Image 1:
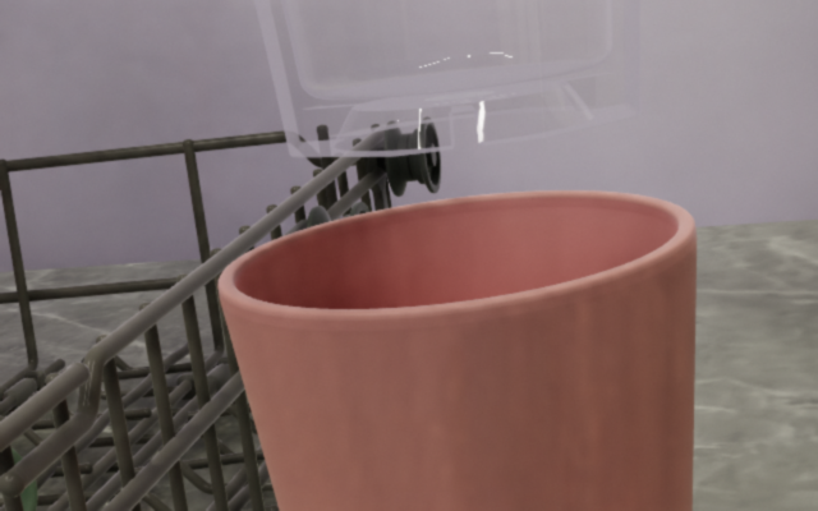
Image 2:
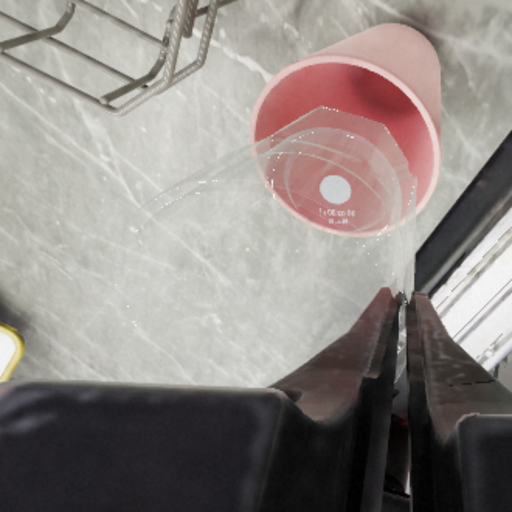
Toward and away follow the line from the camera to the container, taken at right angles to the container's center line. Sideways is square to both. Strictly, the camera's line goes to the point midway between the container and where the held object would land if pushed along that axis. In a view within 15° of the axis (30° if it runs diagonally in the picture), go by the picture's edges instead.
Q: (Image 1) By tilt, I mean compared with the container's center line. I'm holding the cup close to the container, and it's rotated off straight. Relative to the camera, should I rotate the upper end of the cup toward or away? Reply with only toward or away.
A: toward

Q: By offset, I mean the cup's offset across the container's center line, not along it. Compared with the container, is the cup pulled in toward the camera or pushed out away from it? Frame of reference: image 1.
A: Pulled in

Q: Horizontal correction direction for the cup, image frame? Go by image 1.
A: left
